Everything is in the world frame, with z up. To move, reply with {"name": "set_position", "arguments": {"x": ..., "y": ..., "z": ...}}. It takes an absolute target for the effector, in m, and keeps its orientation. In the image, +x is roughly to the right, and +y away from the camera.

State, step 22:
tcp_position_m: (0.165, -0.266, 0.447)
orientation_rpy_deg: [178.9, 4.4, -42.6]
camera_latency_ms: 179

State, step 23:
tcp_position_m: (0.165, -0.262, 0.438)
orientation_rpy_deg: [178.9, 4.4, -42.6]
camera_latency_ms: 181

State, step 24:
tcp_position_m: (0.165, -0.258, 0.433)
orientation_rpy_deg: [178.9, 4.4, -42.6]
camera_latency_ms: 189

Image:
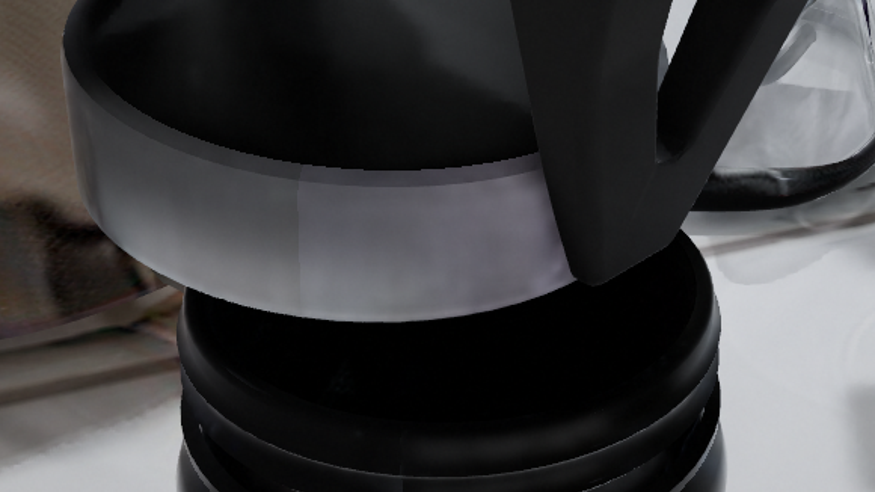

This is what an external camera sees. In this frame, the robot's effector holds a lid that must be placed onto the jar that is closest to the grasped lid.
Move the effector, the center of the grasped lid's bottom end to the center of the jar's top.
{"name": "set_position", "arguments": {"x": 0.174, "y": -0.273, "z": 0.426}}

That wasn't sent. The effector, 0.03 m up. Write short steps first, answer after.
Now at (0.165, -0.258, 0.433)
Move by (0.000, 0.000, 0.030)
x: 0.165 + 0.000 = 0.165
y: -0.258 + 0.000 = -0.258
z: 0.433 + 0.030 = 0.463
Answer: {"name": "set_position", "arguments": {"x": 0.165, "y": -0.258, "z": 0.463}}
